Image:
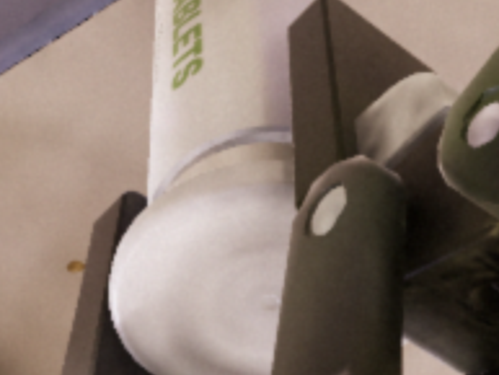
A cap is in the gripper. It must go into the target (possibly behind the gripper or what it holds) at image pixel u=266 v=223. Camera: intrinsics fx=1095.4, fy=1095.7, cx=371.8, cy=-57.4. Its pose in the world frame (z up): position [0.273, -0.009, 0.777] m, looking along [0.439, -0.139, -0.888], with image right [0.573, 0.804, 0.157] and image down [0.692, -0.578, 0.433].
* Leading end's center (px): (269, 235)
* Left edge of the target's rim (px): (154, 238)
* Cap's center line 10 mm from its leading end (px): (269, 296)
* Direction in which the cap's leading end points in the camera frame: [-0.09, -0.45, 0.89]
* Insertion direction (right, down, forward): [-0.16, -0.43, 0.89]
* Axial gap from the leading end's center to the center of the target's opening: 6.4 mm
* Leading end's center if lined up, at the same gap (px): (270, 257)
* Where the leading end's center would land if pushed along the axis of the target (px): (265, 200)
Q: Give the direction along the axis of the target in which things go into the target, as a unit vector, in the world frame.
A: [0.00, 0.00, -1.00]
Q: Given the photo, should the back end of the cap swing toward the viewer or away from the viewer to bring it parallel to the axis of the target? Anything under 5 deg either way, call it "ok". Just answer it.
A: ok
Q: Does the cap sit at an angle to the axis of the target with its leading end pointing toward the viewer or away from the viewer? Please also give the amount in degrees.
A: 1 deg toward
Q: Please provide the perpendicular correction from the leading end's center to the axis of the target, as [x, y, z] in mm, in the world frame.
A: [2.9, -2.0, 0.0]
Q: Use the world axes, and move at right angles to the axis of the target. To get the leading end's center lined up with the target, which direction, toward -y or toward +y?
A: -y
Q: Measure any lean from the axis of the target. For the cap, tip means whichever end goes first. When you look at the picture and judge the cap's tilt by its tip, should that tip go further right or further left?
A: The tip should go further left.
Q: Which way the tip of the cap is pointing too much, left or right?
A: It points too much to the right.
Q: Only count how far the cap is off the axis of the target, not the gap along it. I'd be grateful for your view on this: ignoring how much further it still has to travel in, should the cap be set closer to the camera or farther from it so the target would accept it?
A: farther
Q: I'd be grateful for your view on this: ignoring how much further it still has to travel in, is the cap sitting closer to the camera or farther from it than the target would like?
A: closer
